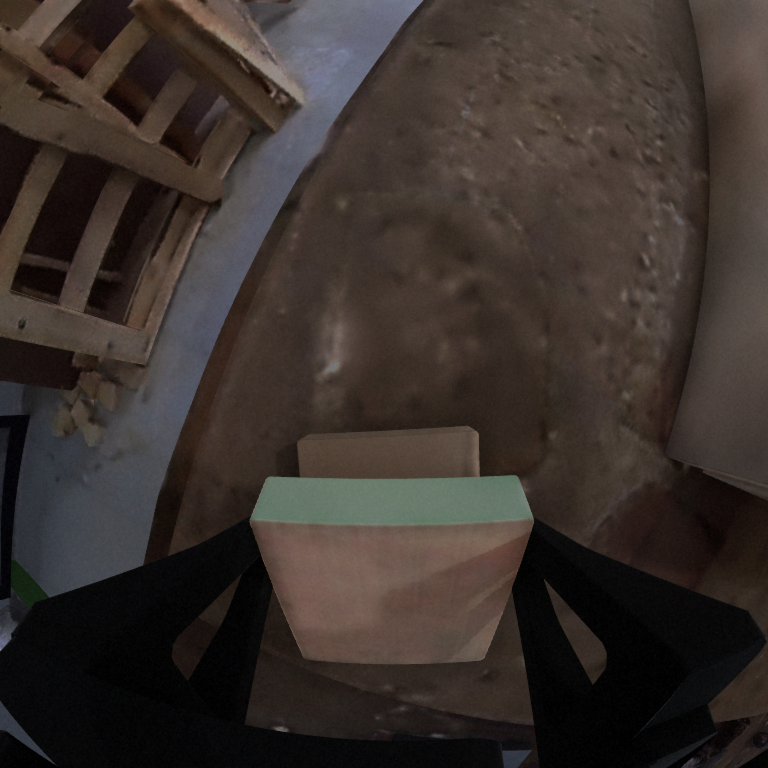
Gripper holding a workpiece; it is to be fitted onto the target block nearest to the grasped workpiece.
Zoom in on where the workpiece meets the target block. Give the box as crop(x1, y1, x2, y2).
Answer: crop(220, 338, 650, 768)
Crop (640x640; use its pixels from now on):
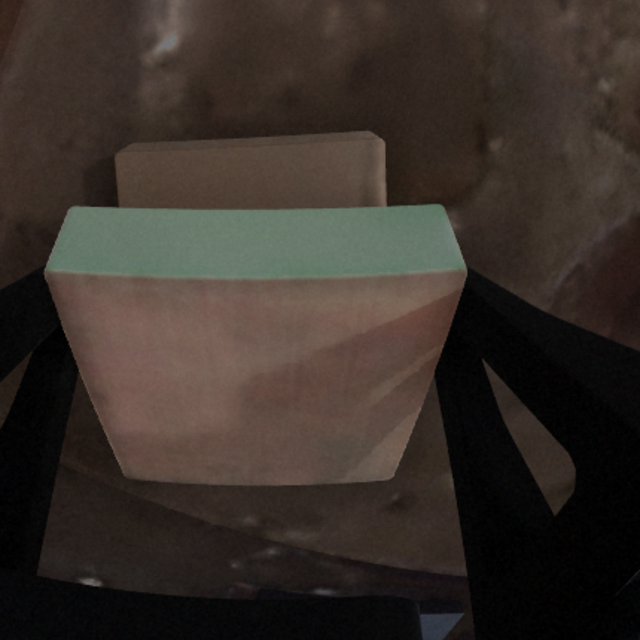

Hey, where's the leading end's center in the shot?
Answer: (258, 347)

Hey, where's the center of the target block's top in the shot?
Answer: (257, 300)

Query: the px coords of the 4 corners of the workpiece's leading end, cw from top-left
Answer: (66, 203), (446, 201), (385, 427), (134, 426)

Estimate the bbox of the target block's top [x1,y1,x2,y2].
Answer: [111, 135, 386, 428]

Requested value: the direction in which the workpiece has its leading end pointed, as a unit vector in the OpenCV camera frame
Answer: [0.03, -0.45, 0.89]

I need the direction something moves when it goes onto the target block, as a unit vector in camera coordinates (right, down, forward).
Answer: [0.03, -0.01, 1.00]

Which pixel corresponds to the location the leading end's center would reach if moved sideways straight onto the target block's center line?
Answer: (256, 344)

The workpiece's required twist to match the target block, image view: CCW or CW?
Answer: CCW

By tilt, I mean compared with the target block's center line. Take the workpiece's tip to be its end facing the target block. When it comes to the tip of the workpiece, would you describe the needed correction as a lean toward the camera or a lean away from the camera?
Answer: Away

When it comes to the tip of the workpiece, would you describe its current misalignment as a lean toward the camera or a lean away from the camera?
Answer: Toward

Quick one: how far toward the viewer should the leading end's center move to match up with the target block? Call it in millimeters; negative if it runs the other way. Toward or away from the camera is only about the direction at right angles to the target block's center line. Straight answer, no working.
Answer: 1

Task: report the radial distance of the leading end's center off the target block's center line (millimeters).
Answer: 1
